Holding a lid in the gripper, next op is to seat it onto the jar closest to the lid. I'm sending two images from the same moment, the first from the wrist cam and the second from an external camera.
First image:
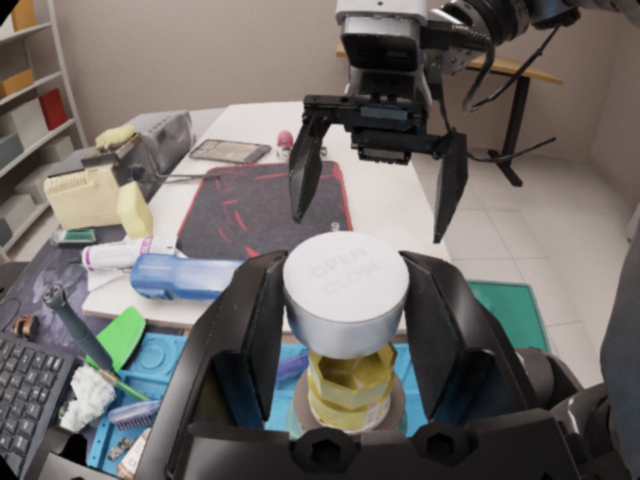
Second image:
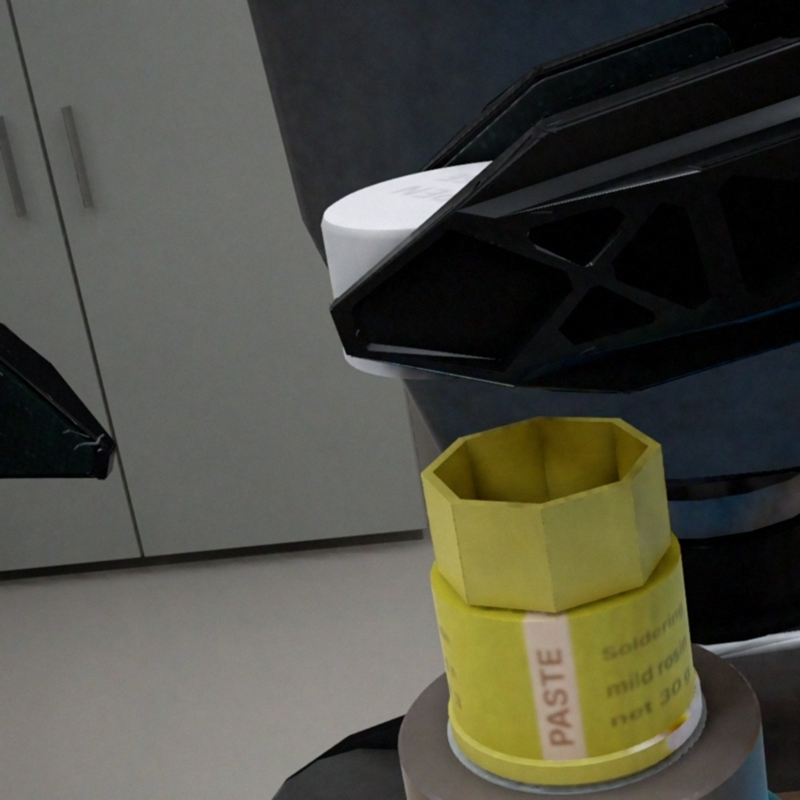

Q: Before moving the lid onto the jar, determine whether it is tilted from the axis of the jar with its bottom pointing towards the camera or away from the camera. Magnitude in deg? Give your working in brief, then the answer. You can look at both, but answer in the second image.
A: If it were straight, the lid would be seen about 73° from end-on
It's seen about 74° from end-on
Its top leans 74 - 73 = 1° away from the camera, so its bottom points towards the camera
Answer: Towards, 1°
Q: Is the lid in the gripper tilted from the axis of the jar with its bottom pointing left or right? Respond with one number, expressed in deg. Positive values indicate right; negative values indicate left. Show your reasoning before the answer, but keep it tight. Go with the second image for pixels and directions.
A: Bottom at (484, 330)
10 mm back along its center line: (473, 250)
If it were straight, that would be at (473, 250)
The difference has a component of 0.2 px right
At about 8.45 px/mm, that's 0.2 / 8.45 = 0.0 mm
Its top leans asin(0.0 / 10) = 0° that way
Answer: 0
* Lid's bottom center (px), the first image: (343, 309)
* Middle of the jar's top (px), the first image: (353, 353)
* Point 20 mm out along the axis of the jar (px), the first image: (356, 319)
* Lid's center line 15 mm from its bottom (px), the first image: (346, 275)
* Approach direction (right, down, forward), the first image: [0.02, 0.77, 0.64]
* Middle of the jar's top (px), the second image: (539, 458)
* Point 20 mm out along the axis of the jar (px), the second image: (518, 309)
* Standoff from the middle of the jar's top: 19.0 mm
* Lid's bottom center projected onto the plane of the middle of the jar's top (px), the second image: (505, 474)
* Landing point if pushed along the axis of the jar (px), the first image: (342, 343)
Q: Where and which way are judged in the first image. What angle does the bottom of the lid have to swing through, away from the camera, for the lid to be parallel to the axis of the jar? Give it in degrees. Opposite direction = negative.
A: 0
